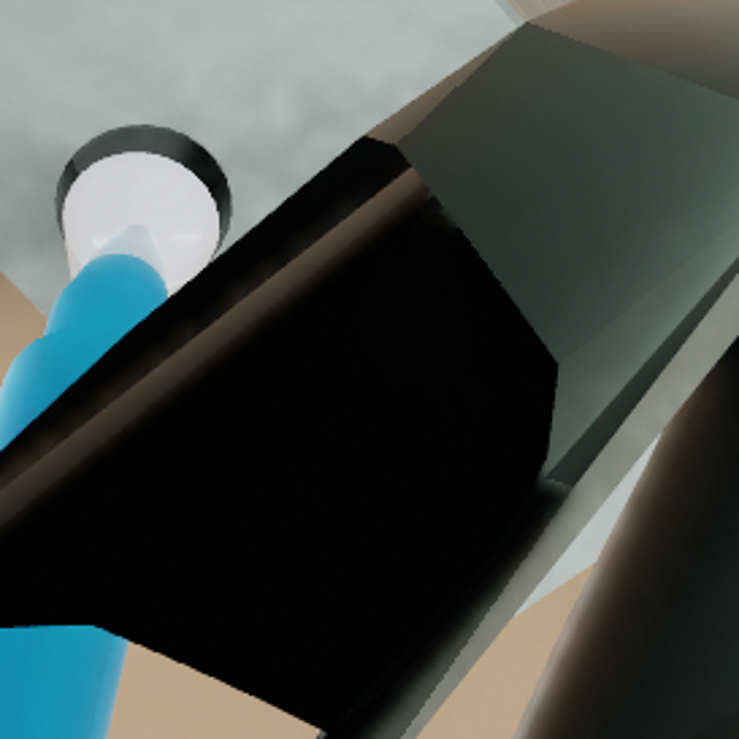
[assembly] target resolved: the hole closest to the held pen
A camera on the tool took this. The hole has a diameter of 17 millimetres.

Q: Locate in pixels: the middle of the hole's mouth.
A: (143, 206)

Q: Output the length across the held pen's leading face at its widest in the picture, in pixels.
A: 146

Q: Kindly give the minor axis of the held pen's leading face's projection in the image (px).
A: 127

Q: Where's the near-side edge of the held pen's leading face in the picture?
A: (151, 148)

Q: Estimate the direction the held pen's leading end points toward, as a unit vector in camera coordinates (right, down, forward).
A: [0.17, -0.48, 0.86]

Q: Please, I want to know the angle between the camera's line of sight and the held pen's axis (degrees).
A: 29

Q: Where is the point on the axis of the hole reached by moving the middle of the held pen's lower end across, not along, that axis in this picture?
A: (142, 216)

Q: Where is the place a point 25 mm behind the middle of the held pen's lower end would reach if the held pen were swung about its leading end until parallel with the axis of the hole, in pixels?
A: (128, 331)

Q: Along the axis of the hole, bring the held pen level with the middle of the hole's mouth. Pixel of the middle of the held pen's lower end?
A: (144, 204)

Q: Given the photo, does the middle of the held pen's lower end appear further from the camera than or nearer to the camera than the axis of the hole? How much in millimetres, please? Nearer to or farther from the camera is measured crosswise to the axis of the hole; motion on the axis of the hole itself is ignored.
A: 0 mm

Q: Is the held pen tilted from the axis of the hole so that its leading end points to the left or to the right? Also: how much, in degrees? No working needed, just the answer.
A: 4 degrees right

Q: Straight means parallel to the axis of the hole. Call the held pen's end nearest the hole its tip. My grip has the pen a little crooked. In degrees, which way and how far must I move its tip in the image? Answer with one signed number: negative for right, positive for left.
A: 4°

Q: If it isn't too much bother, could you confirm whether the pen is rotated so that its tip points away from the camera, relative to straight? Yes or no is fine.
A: No

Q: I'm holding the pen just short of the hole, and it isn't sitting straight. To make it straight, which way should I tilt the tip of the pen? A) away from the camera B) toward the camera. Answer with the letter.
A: A
